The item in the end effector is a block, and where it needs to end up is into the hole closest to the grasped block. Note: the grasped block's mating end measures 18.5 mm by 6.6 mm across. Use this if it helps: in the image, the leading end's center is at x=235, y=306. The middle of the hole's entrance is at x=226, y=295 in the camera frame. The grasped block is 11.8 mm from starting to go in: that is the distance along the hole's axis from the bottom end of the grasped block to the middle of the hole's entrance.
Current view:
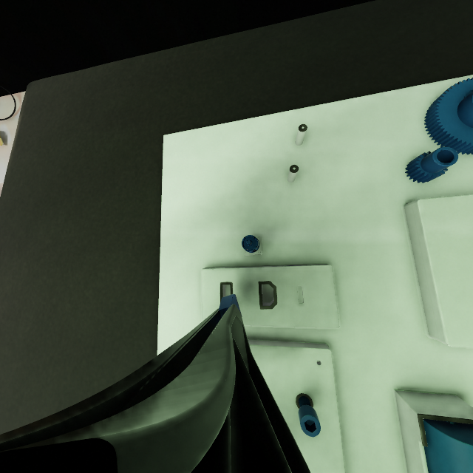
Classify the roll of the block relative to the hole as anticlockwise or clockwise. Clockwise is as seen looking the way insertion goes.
Anticlockwise
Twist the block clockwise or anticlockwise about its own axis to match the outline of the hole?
Clockwise
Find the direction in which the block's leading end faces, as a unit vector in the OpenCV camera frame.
[0.22, 0.17, 0.96]
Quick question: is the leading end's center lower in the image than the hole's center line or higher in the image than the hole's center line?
Lower
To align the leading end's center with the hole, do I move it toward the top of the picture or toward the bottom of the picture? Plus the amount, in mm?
5.5 mm up
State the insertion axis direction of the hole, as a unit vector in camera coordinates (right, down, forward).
[0.19, 0.13, 0.97]
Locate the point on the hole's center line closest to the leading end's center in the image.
x=223, y=298
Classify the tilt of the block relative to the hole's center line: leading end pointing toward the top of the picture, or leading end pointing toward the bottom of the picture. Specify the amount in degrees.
Can't tell exactly from this view: somewhere between 9 degrees up and 26 degrees down. A closer look or another angle would help.
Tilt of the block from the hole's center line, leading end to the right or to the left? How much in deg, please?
Hard to tell from this view: somewhere between 27 degrees left and 8 degrees right. I'd look again from closer, or from another side.
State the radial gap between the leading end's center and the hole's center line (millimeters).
11.6
